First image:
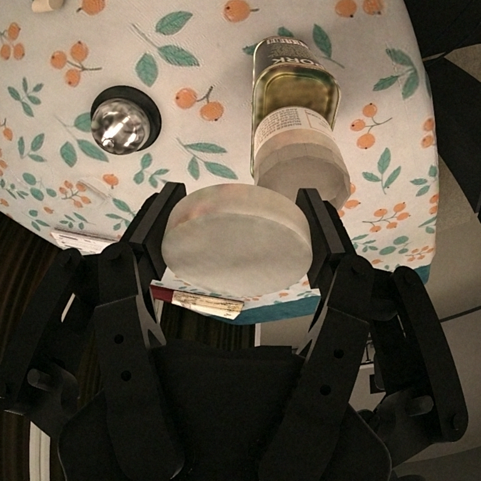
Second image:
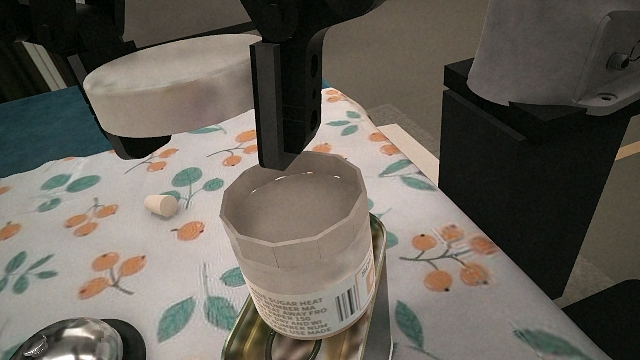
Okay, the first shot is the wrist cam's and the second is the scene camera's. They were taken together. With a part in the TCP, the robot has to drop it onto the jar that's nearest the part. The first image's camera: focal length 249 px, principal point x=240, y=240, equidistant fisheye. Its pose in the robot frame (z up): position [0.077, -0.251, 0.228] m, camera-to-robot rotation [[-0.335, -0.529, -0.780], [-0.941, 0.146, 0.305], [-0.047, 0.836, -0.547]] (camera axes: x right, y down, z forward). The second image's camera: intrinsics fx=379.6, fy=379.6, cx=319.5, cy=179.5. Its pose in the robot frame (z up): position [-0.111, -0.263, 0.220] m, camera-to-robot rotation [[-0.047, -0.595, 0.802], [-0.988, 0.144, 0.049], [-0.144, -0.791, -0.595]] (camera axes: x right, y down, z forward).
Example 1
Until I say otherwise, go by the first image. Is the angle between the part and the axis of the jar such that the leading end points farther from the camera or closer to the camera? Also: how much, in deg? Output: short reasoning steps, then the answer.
If it were straight, the part would be seen about 56° from end-on
It's seen about 53° from end-on
Its tail end leans 56 - 53 = 3° closer to the camera, so its leading end points farther from the camera
So: 3° farther

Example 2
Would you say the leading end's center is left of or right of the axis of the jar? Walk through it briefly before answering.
Leading end at x=238, y=237, jar at x=303, y=195
Gap along the axis ≈ 30.6 mm
Pushed straight on, it lands at x=241, y=182
Its miss has a component of 61.4 px left
Scale that way ≈ 2.11 px/mm
Offset = 61.4 / 2.11 = 29.1 mm
So: Left

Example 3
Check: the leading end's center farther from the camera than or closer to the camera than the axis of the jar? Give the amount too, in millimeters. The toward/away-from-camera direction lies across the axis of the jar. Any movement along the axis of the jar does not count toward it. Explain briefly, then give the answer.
The first image: leading end at x=238, y=237, jar at x=303, y=195
The second image: leading end at x=192, y=97, jar at x=292, y=191
Let g be the gap along the axis, d the offset away from the first image's camera, and s the offset to the right in the first image
s ≈ -29.1 mm
In the first image it looks 12.2 mm out along the axis: 0.73 g + 0.67 d + 0.11 s = 12.2
In the second image it looks 36.5 mm out along the axis: 0.8 g - 0.57 d - 0.21 s = 36.5
Solving: g = 30.6 mm, d = -10.4 mm
So: 10.4 mm closer
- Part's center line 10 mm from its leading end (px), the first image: x=236, y=259
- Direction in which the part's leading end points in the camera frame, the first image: [0.06, -0.80, 0.60]
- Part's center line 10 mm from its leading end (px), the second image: x=182, y=66
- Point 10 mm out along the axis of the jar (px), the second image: x=286, y=166
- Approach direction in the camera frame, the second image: [0.14, 0.79, 0.60]
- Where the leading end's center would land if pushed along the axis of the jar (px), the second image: x=221, y=174

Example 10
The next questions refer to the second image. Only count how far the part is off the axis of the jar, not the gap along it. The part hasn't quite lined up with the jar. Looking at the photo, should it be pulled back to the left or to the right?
It should be pulled back to the right.

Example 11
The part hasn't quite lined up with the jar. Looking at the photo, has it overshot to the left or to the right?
It has overshot to the left.

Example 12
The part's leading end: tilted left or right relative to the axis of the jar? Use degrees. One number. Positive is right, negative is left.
-2
